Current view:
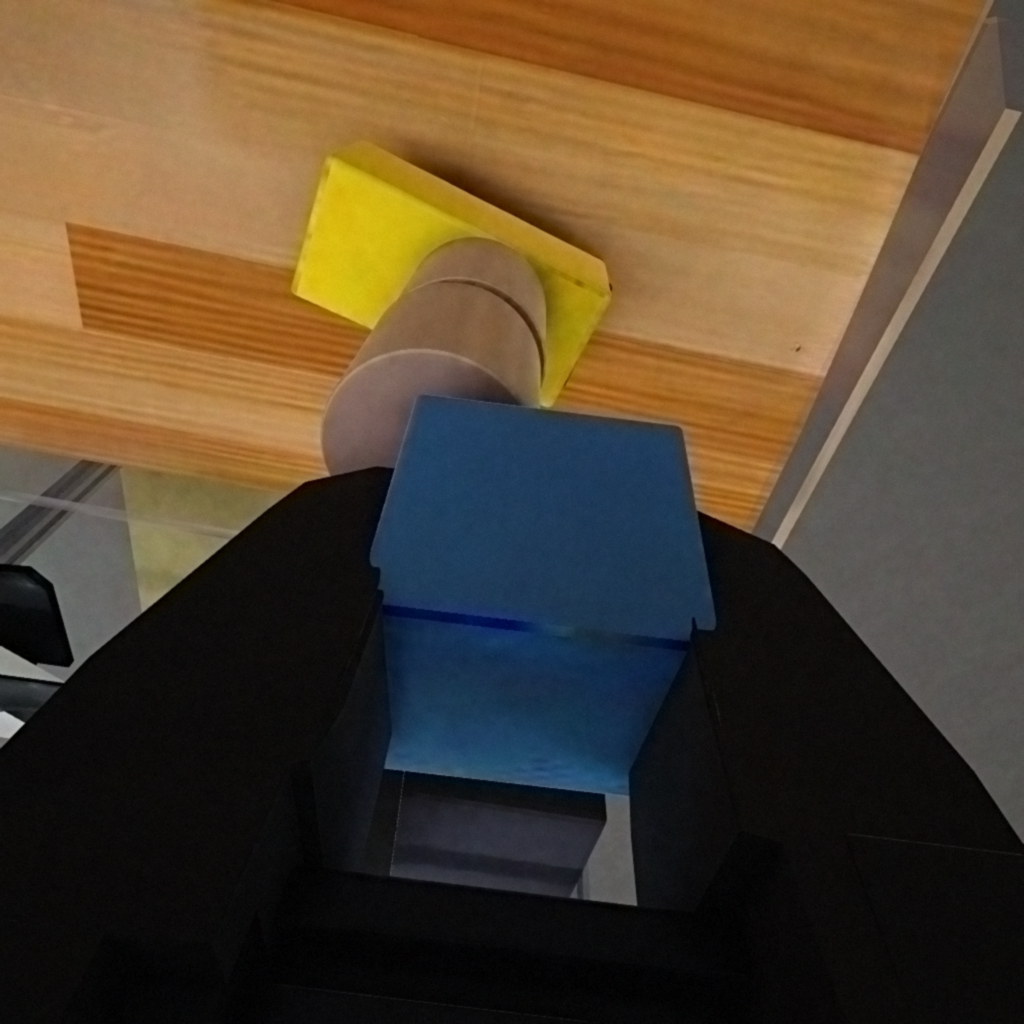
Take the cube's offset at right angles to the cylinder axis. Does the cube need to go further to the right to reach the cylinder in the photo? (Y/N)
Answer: N

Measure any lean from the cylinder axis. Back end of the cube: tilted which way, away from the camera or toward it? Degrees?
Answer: Away from the camera, 11°

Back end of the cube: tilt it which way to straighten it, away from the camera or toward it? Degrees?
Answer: Toward the camera, 11°

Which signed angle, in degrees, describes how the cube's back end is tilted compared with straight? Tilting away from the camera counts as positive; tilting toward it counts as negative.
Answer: +11°
